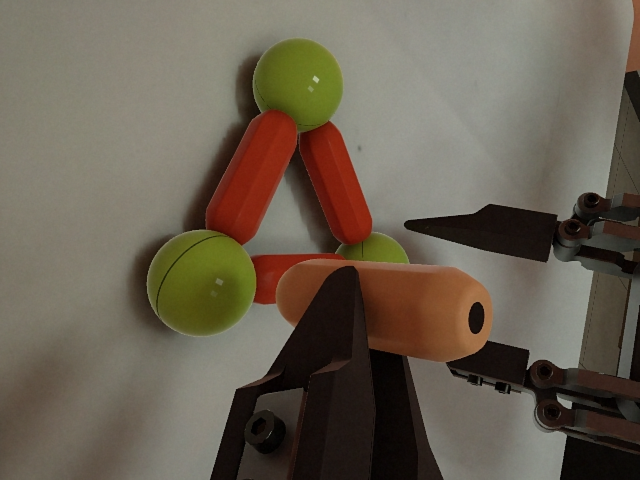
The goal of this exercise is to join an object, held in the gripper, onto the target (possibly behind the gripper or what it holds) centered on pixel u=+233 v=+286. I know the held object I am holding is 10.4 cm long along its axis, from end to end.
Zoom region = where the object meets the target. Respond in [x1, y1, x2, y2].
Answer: [140, 170, 340, 370]
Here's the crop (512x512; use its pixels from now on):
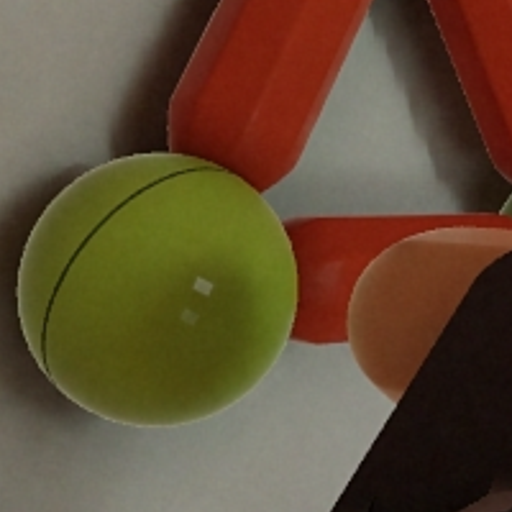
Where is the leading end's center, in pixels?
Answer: [235, 295]
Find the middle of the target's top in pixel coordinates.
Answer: [239, 297]
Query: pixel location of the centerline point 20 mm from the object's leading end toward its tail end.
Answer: [350, 311]
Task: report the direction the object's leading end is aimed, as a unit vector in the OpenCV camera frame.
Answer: [-0.71, -0.02, 0.71]
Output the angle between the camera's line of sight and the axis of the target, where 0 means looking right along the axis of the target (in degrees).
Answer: 35°
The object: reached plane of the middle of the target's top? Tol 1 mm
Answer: No
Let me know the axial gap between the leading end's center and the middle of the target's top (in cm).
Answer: 0.5 cm
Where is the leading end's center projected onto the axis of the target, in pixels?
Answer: [265, 299]
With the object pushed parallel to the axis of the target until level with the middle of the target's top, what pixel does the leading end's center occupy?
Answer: [210, 293]
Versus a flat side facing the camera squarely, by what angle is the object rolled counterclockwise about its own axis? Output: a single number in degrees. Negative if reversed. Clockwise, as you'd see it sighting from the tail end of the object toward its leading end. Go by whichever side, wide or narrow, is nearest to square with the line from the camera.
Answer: 19
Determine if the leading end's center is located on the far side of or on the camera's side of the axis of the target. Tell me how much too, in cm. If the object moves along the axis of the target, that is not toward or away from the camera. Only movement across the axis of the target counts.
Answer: Camera's side, 0.4 cm
